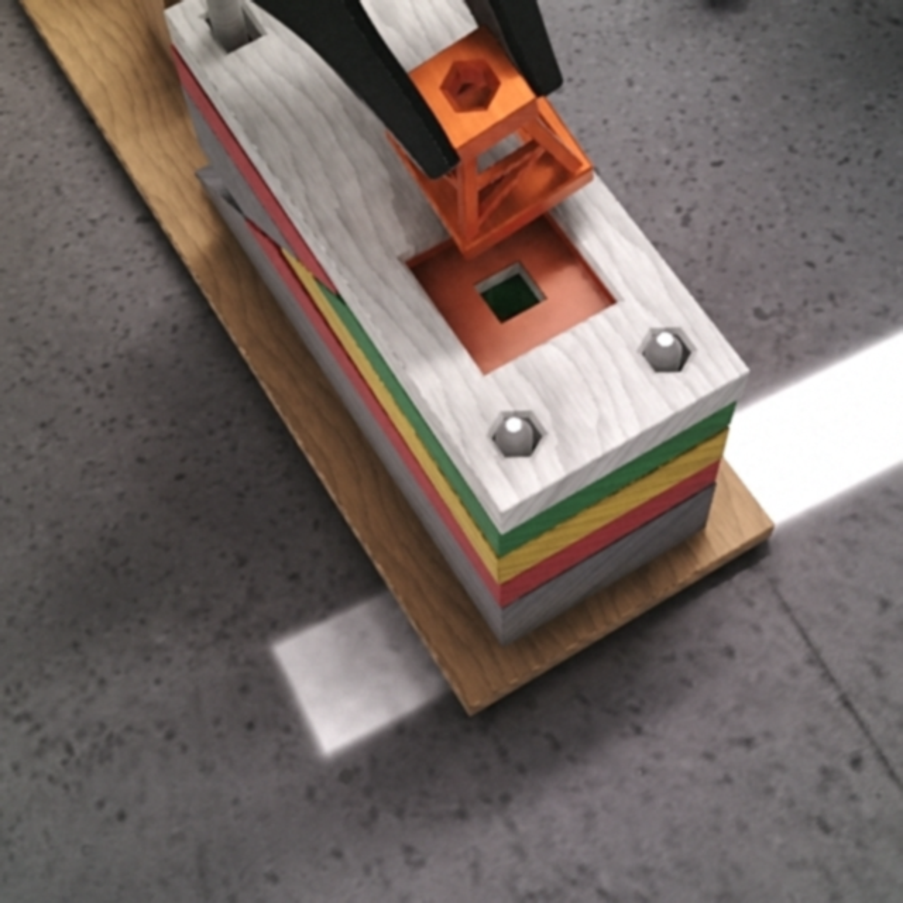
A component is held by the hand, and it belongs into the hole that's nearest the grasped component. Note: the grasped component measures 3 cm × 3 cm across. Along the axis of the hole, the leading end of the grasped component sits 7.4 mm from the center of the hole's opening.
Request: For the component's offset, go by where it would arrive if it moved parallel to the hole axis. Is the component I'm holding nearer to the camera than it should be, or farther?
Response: It's farther than it should be.
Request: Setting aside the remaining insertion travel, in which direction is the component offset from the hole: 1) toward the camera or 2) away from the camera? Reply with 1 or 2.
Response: 2
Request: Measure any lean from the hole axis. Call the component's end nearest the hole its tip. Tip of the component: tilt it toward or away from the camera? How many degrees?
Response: Toward, 16.5°
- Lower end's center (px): (491, 161)
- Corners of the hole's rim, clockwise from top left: (399, 257), (535, 185), (622, 300), (482, 377)
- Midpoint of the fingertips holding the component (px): (490, 129)
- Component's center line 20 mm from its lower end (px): (481, 127)
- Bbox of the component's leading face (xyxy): [389, 61, 595, 262]
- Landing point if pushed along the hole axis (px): (492, 182)
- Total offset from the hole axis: 23.0 mm
